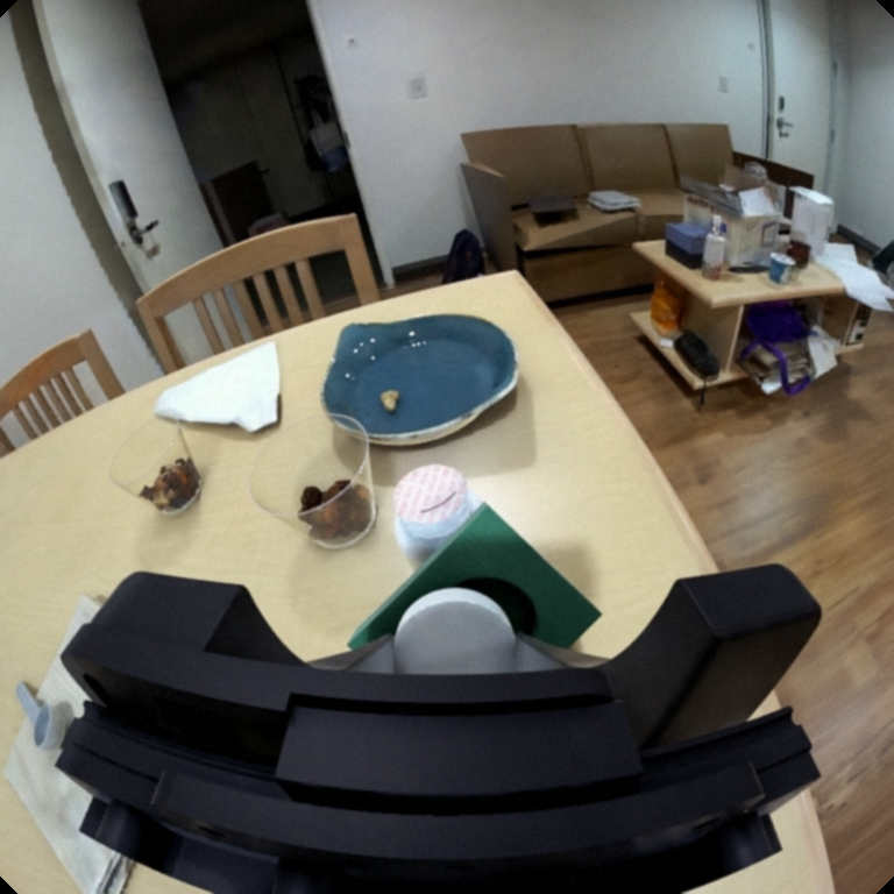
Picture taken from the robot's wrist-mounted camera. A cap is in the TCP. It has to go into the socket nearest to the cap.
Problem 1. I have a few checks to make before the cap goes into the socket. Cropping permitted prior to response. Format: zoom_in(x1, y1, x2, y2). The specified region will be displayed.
zoom_in(310, 460, 590, 740)
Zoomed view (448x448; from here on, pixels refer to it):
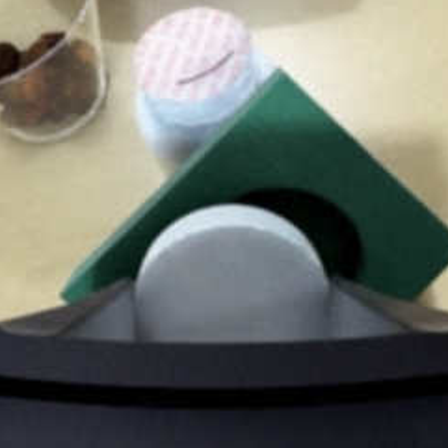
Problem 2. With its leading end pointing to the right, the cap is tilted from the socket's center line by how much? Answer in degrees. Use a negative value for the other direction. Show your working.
Leading end at (231, 292)
10 mm back along its center line: (232, 308)
If it were straight, that would be at (231, 310)
The difference has a component of 1.0 px to the right
At about 4.49 px/mm, that's 1.0 / 4.49 = 0.2 mm
Its back end leans asin(0.2 / 10) = 1° that way, so its leading end points to the left
Final answer: -1
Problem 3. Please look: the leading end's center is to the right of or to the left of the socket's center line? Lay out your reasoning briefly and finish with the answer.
Leading end at (231, 292), socket at (276, 273)
Gap along the axis ≈ 11.3 mm
Pushed straight in, it lands at (231, 275)
Its miss has a component of 45.1 px to the left
Scale that way ≈ 3.96 px/mm
Offset = 45.1 / 3.96 = 11.4 mm
Final answer: left
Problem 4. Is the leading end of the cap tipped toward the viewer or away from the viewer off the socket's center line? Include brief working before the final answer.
Leading end at (231, 292)
10 mm back along its center line: (232, 308)
If it were straight, that would be at (231, 310)
The difference has a component of 1.9 px toward the viewer
At about 3.9 px/mm, that's 1.9 / 3.9 = 0.5 mm
Its back end leans asin(0.5 / 10) = 3° that way, so its leading end points away from the viewer
Final answer: away
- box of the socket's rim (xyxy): [185, 187, 367, 350]
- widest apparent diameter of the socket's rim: 182 px
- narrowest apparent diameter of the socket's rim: 162 px
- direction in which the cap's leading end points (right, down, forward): [0.00, 0.09, 1.00]
